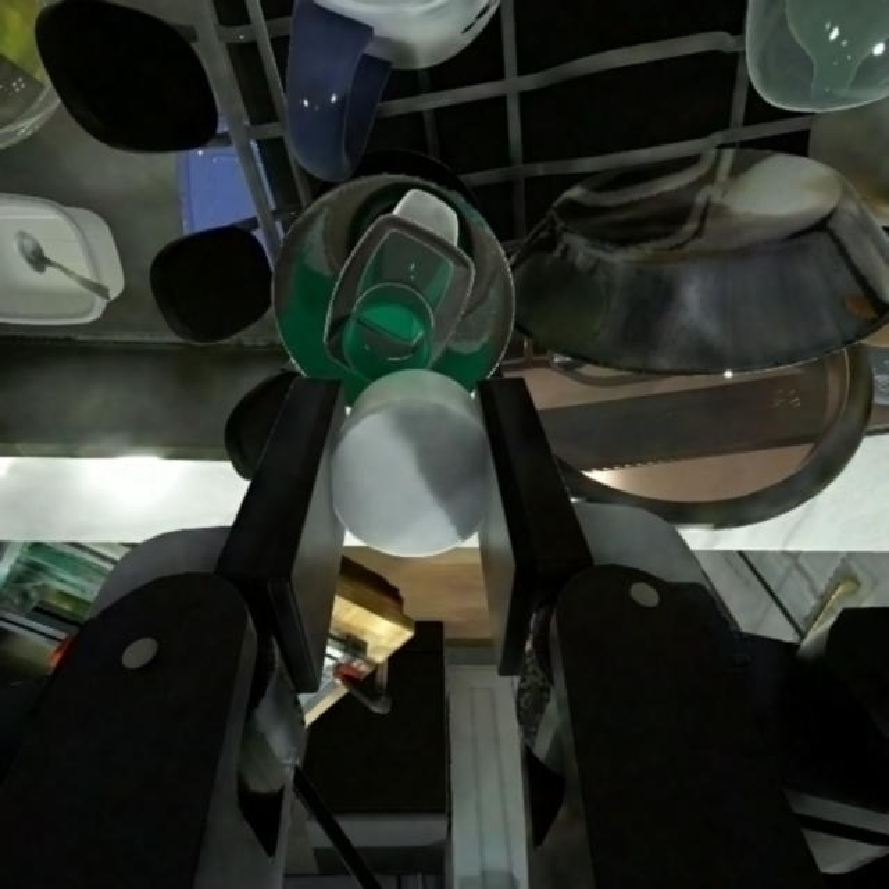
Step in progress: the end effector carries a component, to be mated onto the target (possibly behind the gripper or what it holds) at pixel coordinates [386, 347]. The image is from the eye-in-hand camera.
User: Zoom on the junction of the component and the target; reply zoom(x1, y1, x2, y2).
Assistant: zoom(200, 210, 590, 600)
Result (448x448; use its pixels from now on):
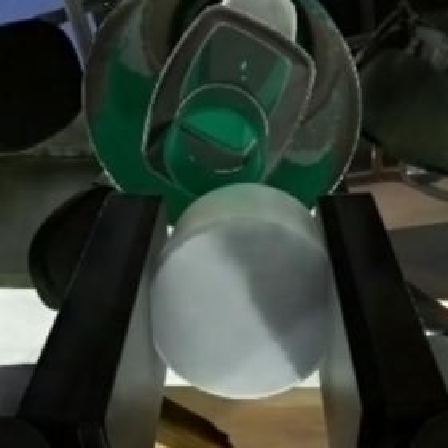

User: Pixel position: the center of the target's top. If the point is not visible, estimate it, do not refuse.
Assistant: (214, 158)

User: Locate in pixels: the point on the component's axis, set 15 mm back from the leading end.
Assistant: (244, 304)

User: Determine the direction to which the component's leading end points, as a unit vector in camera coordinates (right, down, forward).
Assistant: [-0.03, -0.35, 0.94]

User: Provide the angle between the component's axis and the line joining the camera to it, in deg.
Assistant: 20.0°

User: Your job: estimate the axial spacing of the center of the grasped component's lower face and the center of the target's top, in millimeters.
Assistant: 36 mm

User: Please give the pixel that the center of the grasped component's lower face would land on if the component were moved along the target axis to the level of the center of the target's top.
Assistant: (253, 170)

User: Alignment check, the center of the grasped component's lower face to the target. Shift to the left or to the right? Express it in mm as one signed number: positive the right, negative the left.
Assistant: -8

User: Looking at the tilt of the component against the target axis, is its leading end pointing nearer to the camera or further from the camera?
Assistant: Further

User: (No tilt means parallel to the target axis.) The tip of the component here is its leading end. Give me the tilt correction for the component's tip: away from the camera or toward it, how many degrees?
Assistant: Toward the camera, 11.1°

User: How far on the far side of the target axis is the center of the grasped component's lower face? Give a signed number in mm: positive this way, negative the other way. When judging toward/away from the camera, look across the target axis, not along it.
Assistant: 1

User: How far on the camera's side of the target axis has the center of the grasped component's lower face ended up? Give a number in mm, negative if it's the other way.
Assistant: -1
